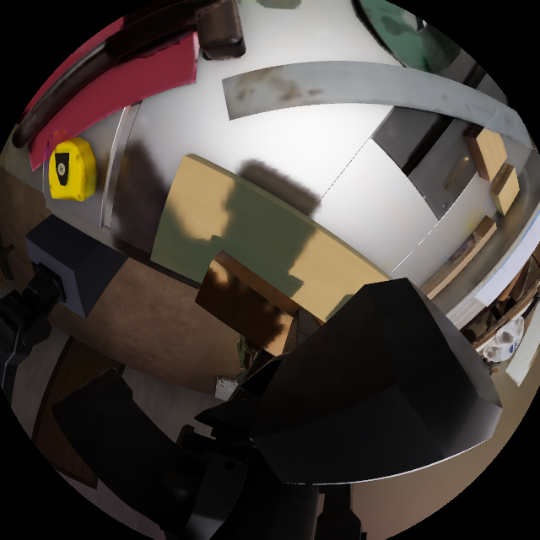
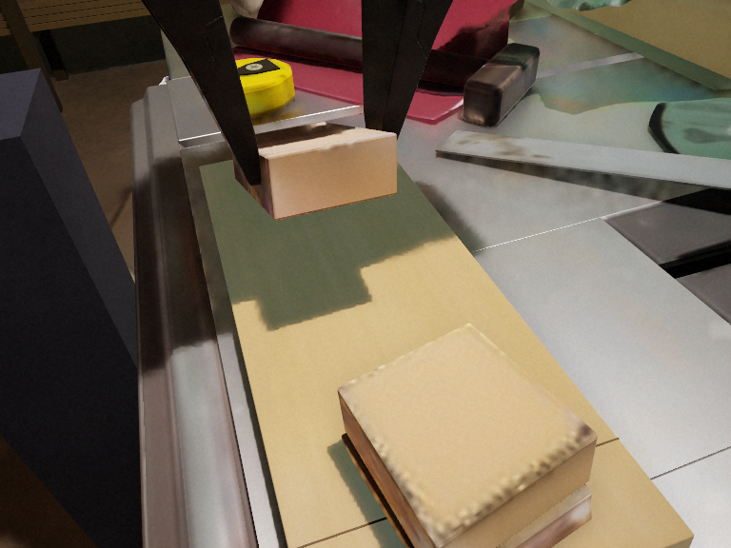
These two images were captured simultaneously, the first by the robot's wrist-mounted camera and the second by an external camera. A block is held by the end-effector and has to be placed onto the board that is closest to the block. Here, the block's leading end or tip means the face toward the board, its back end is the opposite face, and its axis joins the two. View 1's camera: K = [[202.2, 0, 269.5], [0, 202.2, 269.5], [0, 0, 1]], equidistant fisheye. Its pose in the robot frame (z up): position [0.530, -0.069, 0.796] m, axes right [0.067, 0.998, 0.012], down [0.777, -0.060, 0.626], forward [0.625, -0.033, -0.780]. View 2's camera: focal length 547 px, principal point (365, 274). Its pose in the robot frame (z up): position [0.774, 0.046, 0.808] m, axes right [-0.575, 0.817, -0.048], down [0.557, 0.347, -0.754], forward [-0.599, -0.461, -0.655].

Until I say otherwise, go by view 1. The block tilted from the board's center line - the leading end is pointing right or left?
Right
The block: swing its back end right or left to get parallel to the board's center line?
Right
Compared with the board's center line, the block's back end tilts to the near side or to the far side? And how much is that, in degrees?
Near side, 13.9 deg
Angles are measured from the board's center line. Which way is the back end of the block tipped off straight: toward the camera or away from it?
The back end is tipped toward the camera.
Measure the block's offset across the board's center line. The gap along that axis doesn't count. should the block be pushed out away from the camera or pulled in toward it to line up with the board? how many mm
pushed out away from the camera, 5.3 mm
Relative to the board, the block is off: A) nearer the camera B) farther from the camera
A
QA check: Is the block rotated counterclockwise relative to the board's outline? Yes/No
Yes
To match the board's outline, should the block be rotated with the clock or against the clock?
with
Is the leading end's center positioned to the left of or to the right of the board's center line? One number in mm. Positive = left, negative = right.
26.1
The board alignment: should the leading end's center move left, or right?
Right
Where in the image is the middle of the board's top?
(293, 278)
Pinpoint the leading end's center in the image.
(263, 305)
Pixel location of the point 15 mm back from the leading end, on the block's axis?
(256, 318)
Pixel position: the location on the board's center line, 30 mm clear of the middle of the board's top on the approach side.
(297, 304)
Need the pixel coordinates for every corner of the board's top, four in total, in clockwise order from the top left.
(183, 154), (404, 291), (344, 338), (149, 260)
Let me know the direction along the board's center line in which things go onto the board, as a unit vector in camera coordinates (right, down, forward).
[-0.01, -0.63, 0.78]
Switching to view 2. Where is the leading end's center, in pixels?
(306, 186)
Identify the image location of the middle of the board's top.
(359, 283)
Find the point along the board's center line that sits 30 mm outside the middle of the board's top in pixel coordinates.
(354, 221)
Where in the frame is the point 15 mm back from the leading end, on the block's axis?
(299, 146)
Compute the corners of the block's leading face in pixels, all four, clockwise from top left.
(235, 181), (326, 163), (406, 192), (275, 221)
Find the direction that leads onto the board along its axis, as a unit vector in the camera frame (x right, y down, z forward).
[0.05, 0.75, 0.65]
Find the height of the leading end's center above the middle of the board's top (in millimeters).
33.7 mm
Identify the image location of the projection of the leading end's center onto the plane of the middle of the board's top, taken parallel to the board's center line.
(315, 254)
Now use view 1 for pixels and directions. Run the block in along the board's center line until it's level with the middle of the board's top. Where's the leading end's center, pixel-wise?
(263, 276)
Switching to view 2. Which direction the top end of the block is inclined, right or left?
It is inclined to the left.
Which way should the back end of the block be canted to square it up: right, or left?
It should be canted right.
